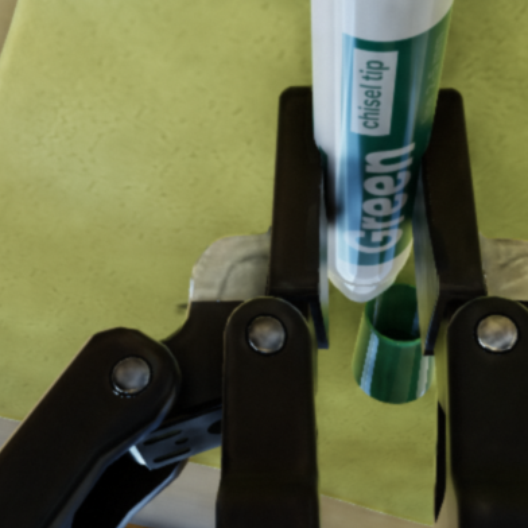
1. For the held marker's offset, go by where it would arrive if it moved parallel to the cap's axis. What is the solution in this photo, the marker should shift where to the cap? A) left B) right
B

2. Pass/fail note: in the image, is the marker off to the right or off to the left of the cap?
Off to the left

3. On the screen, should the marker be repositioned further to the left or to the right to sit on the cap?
It should be repositioned further to the right.

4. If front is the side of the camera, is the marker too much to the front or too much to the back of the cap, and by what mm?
Too much to the front, 3 mm.

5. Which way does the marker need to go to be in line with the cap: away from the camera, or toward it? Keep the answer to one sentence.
It needs to go away from the camera.

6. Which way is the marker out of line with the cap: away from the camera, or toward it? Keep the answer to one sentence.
It is out of line toward the camera.

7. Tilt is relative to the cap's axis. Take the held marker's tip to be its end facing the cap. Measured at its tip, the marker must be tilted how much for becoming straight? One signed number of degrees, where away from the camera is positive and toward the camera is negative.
-12°
